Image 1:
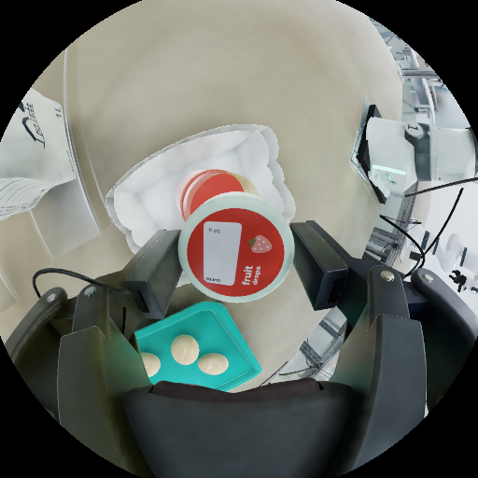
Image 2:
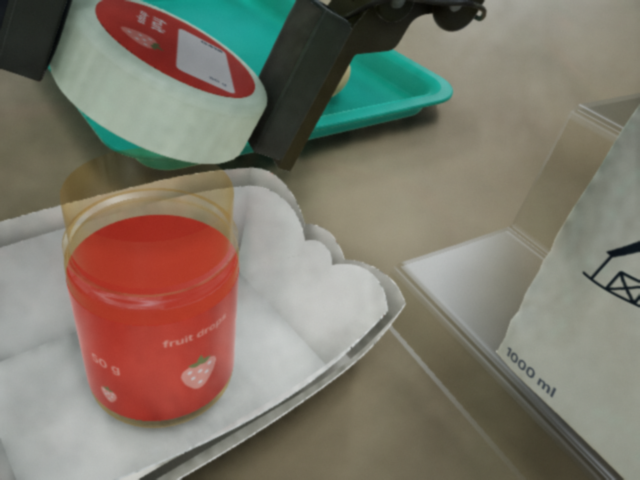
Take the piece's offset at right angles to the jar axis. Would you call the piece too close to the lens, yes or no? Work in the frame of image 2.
No
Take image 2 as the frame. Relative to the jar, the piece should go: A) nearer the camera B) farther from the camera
A
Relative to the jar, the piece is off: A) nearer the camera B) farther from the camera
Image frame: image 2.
B
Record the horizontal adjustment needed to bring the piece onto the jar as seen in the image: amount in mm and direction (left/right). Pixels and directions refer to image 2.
3.0 mm left
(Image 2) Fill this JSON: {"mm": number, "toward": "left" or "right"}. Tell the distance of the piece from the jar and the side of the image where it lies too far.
{"mm": 3.0, "toward": "right"}
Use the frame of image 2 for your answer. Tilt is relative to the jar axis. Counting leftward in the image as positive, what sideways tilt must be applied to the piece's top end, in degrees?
25°
